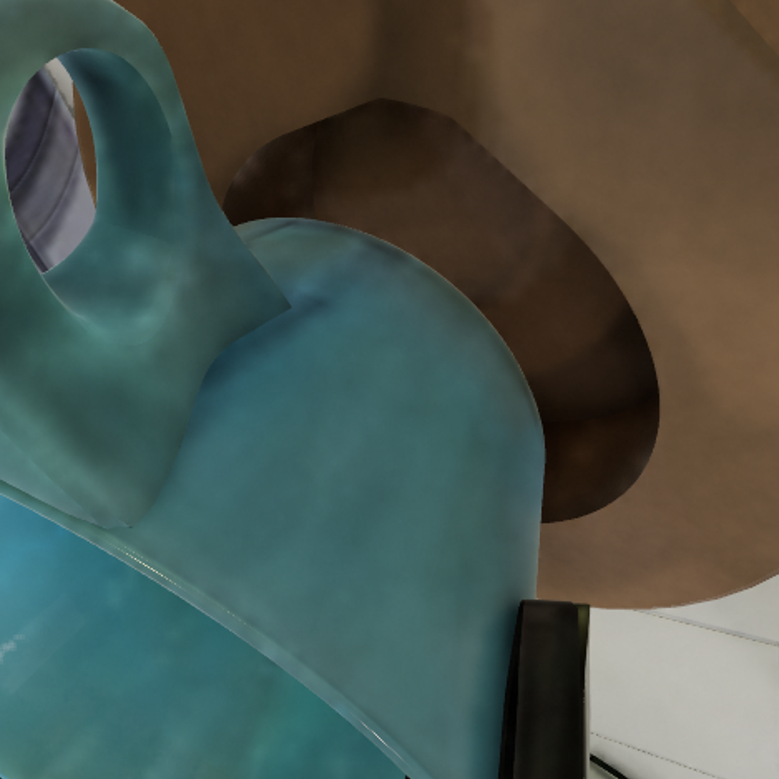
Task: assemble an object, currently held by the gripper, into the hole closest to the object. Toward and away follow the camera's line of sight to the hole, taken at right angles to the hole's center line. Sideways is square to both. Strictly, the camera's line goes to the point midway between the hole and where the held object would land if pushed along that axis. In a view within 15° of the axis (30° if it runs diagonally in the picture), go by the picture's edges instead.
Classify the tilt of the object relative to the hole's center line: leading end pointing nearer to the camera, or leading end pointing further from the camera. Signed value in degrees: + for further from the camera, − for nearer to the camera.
11
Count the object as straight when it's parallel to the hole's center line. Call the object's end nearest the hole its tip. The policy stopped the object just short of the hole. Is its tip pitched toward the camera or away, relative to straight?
Its tip is pitched away from the camera.
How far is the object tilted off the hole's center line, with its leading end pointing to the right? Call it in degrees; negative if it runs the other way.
0
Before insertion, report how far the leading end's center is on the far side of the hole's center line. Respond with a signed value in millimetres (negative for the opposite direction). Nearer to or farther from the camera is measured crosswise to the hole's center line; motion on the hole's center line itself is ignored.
5.0
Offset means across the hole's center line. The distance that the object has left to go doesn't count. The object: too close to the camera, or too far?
Too far
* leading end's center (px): x=353, y=410
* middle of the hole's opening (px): x=419, y=365
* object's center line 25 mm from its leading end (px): x=277, y=509
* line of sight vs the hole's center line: 53°
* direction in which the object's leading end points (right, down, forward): [0.39, -0.67, 0.63]
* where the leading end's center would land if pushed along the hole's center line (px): x=388, y=363
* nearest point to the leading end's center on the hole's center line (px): x=384, y=413
